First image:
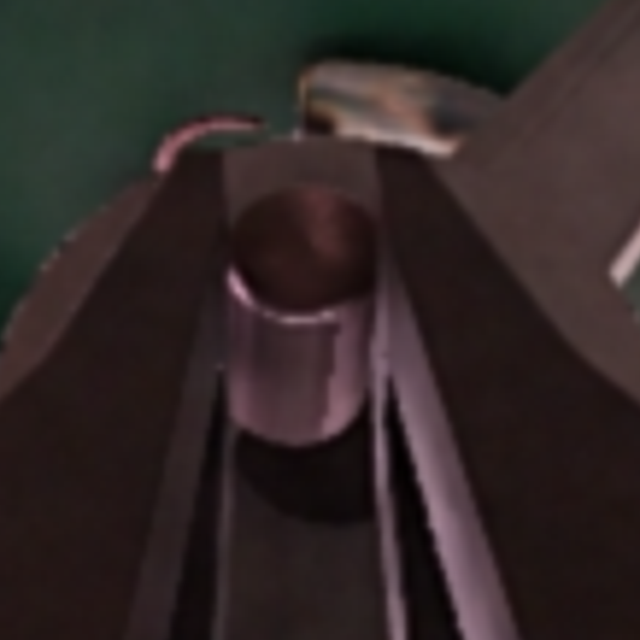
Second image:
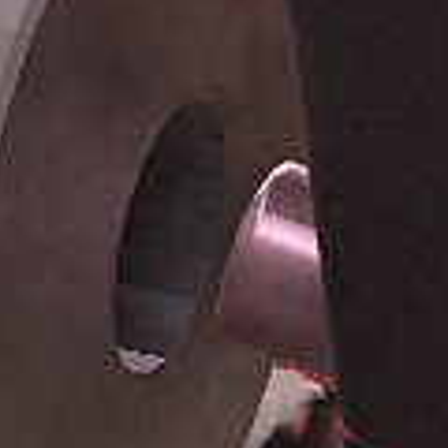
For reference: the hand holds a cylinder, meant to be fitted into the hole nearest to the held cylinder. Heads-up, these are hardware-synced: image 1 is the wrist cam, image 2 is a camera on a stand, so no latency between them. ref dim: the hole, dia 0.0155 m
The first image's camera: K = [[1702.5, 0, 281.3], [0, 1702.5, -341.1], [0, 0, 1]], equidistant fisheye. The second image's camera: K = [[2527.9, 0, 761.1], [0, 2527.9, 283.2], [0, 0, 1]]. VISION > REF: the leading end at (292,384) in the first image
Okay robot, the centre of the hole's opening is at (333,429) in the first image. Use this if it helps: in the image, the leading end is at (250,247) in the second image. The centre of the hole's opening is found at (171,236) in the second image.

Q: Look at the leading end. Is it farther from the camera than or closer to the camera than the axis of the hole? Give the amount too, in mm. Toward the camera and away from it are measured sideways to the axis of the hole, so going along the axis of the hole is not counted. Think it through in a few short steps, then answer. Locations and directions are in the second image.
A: The second image: leading end at (250,247), hole at (171,236)
The first image: leading end at (292,384), hole at (333,429)
Let g be the gap along the axis, d the offset away from the second image's camera, and s the offset downward in the second image
s ≈ -0.4 mm
In the second image it looks 4.4 mm out along the axis: 0.94 g + 0.33 d = 4.4
In the first image it looks -3.7 mm across the axis (right is positive): -0.86 d + 0.51 s = -3.7
Solving: g = 3.3 mm, d = 4.1 mm
So: Farther, 4.1 mm
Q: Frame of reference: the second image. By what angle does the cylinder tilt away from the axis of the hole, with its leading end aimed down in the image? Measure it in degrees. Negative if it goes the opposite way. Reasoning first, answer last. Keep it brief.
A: Leading end at (250,247)
10 mm back along its center line: (416,307)
If it were straight, that would be at (418,286)
The difference has a component of 21.1 px down in the image
At about 17.63 px/mm, that's 21.1 / 17.63 = 1.2 mm
Its back end leans asin(1.2 / 10) = 7° that way, so its leading end points up in the image
So: -7
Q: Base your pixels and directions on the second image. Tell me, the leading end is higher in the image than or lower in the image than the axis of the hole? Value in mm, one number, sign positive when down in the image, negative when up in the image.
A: -0.4
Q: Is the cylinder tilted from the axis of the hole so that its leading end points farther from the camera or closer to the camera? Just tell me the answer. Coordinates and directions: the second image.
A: Closer
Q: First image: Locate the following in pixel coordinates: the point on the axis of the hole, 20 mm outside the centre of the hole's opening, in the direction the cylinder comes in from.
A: (355,329)
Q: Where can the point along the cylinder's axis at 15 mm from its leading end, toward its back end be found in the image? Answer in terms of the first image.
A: (304,274)
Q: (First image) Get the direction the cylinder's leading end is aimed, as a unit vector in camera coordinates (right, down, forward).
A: [-0.05, 0.81, 0.58]
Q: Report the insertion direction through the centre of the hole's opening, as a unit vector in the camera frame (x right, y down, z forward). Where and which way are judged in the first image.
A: [-0.05, 0.71, 0.70]
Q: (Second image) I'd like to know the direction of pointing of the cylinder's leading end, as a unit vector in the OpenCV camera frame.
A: [-0.94, -0.34, 0.00]
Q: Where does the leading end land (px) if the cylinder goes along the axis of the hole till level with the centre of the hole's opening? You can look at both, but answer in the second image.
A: (196,235)
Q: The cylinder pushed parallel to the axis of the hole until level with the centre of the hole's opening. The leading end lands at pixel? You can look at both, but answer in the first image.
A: (290,399)
